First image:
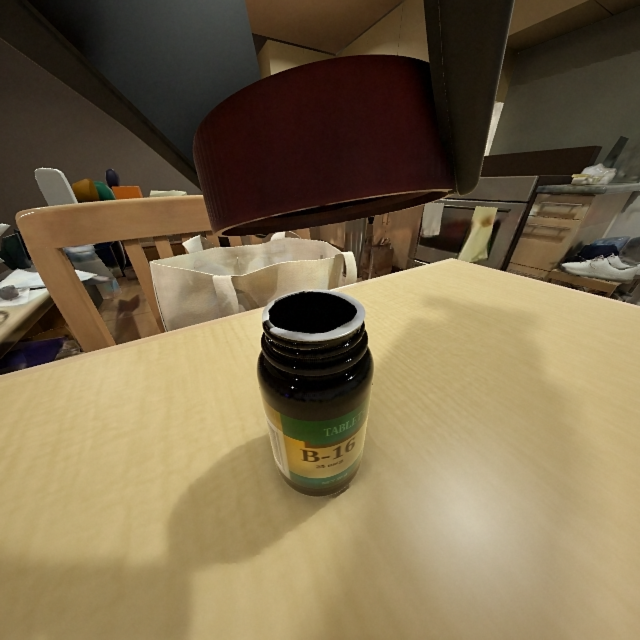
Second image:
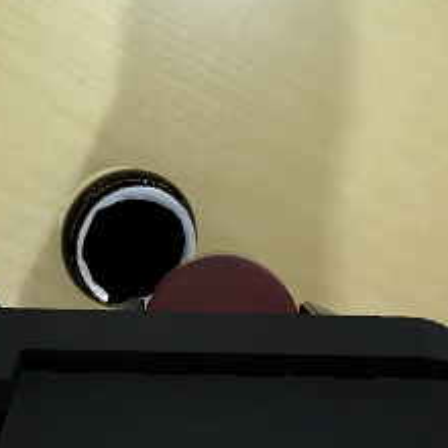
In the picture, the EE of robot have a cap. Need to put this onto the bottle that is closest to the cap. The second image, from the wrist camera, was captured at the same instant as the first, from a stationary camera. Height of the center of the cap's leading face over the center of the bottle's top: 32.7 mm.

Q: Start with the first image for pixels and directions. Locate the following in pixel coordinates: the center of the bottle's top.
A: (313, 309)
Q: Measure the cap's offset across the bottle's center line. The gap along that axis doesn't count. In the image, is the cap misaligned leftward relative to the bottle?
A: No
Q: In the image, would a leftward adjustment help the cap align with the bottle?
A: Yes
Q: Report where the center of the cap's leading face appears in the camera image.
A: (329, 218)
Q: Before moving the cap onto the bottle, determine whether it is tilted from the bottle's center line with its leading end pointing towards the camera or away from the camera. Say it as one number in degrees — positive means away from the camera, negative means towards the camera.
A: -12
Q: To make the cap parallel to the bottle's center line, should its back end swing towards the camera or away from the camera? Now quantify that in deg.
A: 12 degrees towards
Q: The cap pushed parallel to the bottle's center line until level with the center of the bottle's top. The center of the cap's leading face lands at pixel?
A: (329, 355)
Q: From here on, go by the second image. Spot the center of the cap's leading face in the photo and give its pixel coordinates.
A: (221, 333)
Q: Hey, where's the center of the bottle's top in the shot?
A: (138, 246)
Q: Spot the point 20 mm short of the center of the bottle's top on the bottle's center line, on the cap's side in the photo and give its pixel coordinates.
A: (145, 256)
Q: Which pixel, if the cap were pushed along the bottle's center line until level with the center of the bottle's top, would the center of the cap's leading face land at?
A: (196, 305)
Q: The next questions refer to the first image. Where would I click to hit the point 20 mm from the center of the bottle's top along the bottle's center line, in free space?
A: (311, 252)
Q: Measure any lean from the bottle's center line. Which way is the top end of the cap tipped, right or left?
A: It's tipped left.
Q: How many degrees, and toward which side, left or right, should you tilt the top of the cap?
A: 8 degrees, right
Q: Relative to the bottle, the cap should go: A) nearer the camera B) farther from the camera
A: B
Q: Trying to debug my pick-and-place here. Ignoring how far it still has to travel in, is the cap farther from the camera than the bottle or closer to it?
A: Closer
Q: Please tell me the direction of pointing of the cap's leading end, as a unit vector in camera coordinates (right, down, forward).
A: [0.16, 0.93, 0.33]
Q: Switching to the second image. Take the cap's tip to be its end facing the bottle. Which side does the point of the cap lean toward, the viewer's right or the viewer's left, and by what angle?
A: The viewer's right, 13°
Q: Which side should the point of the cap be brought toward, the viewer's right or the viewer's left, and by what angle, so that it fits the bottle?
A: The viewer's left, 13°
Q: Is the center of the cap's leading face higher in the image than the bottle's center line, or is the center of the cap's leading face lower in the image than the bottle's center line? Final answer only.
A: lower
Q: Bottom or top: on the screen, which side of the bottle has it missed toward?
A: bottom
